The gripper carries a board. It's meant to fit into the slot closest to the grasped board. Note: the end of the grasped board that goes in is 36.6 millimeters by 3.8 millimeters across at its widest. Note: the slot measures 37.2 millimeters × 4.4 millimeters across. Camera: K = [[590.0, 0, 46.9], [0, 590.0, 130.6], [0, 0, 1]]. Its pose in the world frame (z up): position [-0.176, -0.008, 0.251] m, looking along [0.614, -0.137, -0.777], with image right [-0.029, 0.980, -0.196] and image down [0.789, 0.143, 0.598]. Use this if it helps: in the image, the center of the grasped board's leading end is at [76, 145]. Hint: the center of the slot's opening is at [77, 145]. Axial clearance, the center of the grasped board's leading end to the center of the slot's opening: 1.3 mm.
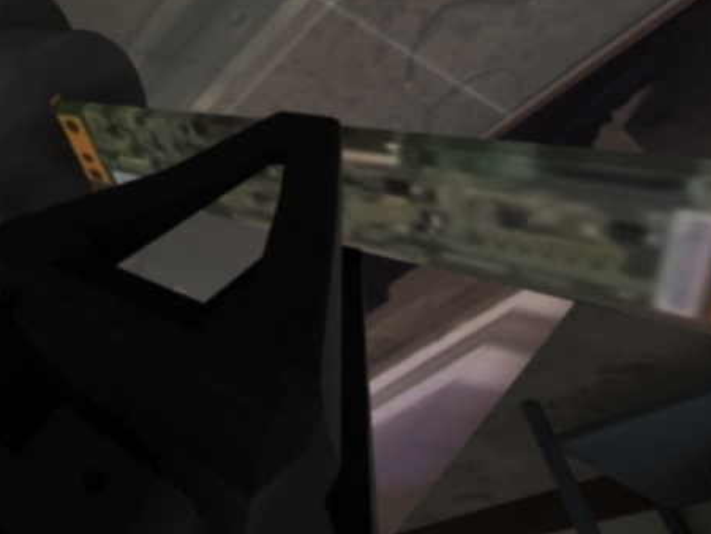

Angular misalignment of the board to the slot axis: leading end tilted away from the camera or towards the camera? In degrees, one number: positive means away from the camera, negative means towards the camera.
-2
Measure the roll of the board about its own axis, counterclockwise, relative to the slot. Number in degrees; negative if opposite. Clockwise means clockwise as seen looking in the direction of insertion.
1
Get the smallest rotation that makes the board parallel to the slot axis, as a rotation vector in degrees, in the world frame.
[3, 1, 0]
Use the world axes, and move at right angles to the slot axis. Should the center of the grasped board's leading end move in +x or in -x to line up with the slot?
+x
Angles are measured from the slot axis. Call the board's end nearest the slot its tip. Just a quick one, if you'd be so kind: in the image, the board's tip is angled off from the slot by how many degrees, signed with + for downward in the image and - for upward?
+2°
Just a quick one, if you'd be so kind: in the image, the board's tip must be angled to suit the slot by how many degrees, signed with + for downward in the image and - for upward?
-2°
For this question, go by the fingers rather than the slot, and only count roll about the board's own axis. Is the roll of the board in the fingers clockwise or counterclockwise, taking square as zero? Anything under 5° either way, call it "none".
none
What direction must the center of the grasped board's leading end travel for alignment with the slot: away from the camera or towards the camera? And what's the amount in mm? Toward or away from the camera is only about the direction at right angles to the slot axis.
Away, 2 mm
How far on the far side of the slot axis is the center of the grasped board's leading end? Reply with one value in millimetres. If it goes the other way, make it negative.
-2
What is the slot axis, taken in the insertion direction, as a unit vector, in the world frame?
[0.37, -0.77, -0.52]
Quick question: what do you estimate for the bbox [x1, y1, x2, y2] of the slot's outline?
[52, 98, 100, 188]
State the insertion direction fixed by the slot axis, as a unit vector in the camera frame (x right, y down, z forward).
[-0.66, -0.13, 0.74]
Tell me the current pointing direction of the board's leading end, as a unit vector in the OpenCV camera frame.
[-0.70, -0.11, 0.71]
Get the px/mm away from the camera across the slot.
2.0
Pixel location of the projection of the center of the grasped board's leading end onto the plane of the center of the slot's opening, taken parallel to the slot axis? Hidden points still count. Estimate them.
[73, 144]
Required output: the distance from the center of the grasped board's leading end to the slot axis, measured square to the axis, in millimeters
2 mm
